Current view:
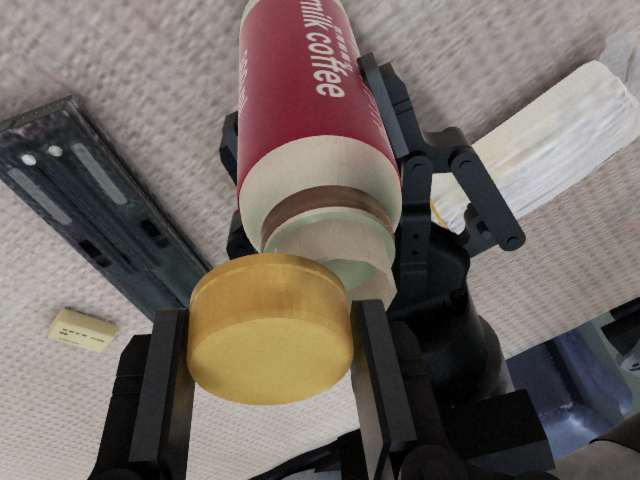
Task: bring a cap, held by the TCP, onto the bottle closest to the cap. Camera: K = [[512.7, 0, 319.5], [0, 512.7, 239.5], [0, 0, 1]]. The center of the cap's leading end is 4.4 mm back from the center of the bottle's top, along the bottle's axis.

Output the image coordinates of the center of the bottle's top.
(335, 297)
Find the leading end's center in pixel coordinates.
(269, 305)
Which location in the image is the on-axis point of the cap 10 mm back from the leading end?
(270, 338)
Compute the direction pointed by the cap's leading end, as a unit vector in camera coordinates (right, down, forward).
[-0.09, -0.71, 0.70]
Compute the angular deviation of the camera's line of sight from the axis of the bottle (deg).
52.1
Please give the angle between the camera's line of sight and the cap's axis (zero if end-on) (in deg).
52.3
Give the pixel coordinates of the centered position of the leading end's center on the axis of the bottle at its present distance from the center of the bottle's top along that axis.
(337, 310)
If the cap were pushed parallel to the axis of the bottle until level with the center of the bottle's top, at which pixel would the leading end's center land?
(269, 292)
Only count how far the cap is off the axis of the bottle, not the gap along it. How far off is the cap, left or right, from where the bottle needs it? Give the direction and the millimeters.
17.4 mm left
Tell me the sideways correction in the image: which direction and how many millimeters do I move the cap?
Right, 17.4 mm
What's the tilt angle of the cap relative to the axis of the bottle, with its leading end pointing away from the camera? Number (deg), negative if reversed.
0.0
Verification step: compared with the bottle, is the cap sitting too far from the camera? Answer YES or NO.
NO
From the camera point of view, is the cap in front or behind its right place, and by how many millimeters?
In front, 5.0 mm
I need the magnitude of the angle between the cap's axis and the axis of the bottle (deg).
0.4
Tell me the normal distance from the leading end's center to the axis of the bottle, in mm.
18.1
